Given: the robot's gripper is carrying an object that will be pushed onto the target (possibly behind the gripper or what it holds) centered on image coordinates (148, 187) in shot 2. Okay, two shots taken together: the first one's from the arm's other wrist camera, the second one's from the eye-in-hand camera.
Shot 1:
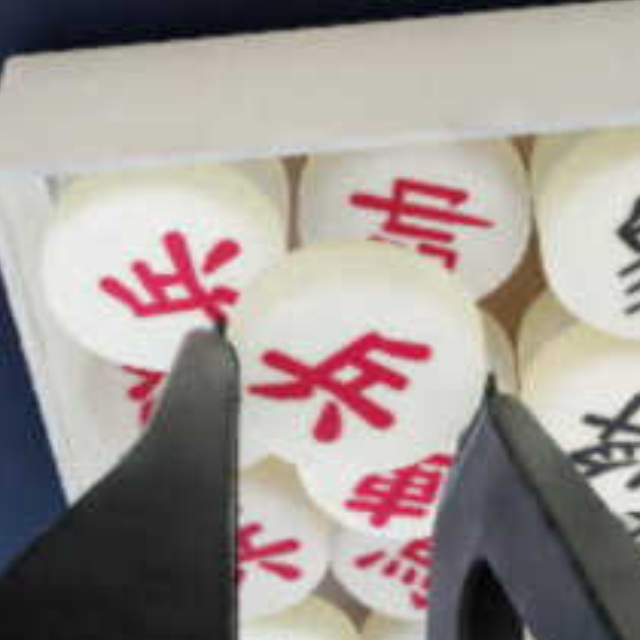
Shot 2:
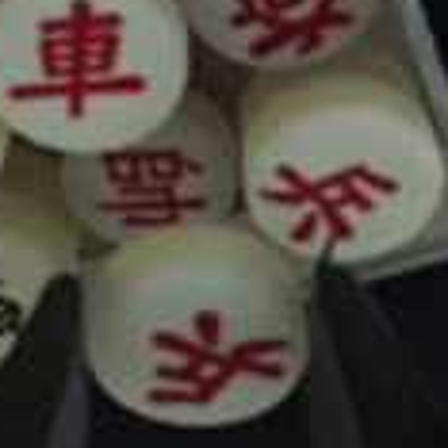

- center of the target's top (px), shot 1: x=414, y=235
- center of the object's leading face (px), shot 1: x=354, y=329
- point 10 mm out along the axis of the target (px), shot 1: x=417, y=293
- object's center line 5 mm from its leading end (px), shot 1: x=355, y=362
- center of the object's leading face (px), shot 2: x=197, y=294
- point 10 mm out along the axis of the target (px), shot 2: x=144, y=240
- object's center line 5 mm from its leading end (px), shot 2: x=197, y=328
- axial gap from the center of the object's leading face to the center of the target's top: 18.4 mm
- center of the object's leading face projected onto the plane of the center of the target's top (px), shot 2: x=197, y=189
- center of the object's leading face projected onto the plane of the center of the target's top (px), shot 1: x=355, y=218
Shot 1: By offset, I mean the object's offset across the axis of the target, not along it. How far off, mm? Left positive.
6.7 mm
